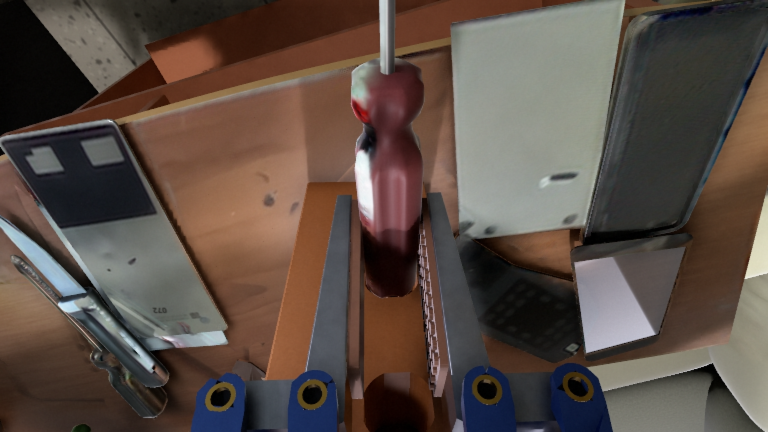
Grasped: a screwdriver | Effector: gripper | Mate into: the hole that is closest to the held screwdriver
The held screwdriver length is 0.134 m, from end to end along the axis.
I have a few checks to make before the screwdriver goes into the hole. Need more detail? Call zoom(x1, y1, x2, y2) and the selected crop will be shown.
zoom(190, 20, 590, 420)
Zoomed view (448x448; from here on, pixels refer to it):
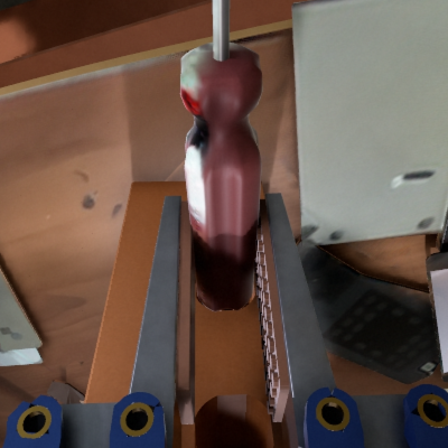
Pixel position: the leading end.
[225, 289]
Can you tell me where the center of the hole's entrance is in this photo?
[225, 287]
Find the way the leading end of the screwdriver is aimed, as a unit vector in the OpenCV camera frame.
[0.02, 0.66, 0.75]
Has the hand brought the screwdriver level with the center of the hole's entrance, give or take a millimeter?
no
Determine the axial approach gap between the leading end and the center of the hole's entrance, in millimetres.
11.4 mm
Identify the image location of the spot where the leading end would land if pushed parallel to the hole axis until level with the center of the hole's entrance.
[224, 313]
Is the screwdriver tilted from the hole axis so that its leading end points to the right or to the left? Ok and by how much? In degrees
right, 1°
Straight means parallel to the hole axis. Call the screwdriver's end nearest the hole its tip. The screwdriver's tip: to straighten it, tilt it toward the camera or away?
Toward, by 12°.
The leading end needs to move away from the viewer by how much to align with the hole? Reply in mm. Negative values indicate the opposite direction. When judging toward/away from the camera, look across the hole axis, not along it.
12.2
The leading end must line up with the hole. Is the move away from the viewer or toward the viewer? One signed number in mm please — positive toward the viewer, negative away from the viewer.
-12.2
